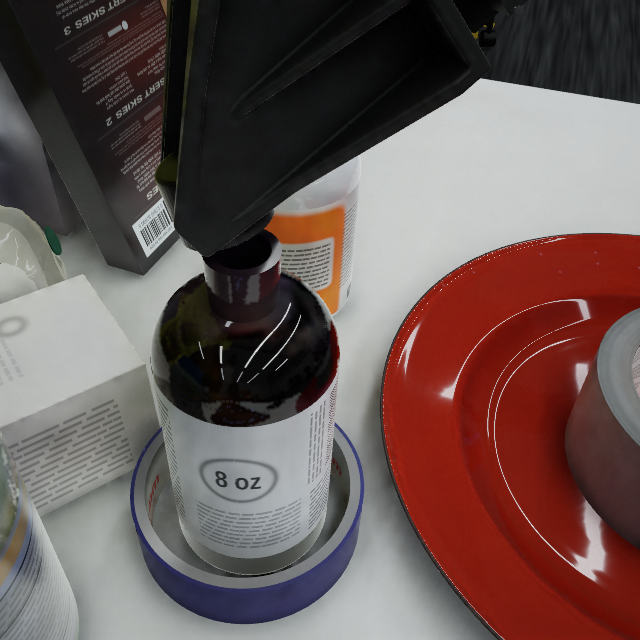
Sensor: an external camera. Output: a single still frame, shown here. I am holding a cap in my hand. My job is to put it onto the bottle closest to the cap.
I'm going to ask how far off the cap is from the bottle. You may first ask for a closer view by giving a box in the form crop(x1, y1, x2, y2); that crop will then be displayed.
crop(160, 160, 330, 330)
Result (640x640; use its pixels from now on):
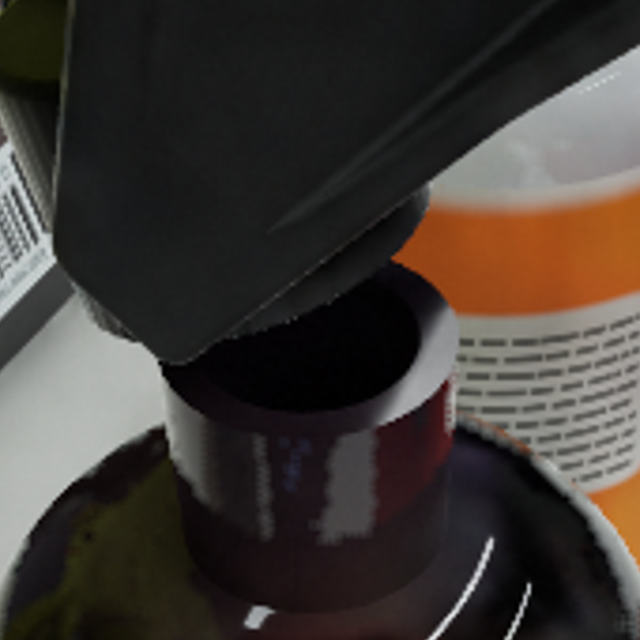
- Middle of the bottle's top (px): [308, 337]
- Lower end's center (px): [257, 240]
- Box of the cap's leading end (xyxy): [83, 140, 433, 349]
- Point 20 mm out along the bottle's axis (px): [296, 107]
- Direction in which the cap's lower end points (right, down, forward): [0.28, 0.76, 0.58]
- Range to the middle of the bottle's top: 20.4 cm
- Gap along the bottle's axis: 7 mm
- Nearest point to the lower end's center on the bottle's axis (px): [304, 264]
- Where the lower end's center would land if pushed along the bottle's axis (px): [262, 313]

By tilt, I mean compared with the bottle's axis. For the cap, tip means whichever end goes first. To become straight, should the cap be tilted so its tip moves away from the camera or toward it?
It should be tilted so its tip moves away from the camera.

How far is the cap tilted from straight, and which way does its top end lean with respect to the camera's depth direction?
9 degrees, top end away from the camera

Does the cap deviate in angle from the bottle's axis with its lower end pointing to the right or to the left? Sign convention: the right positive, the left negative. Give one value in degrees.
+17

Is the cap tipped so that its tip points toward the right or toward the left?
Its tip points toward the right.

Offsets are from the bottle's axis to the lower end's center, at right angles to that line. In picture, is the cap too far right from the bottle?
No

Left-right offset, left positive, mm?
3 mm

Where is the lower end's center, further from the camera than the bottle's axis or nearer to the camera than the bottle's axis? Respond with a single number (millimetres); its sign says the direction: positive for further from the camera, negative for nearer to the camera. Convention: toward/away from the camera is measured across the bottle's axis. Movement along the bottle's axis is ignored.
+3

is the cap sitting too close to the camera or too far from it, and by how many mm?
too far from the camera, 3 mm
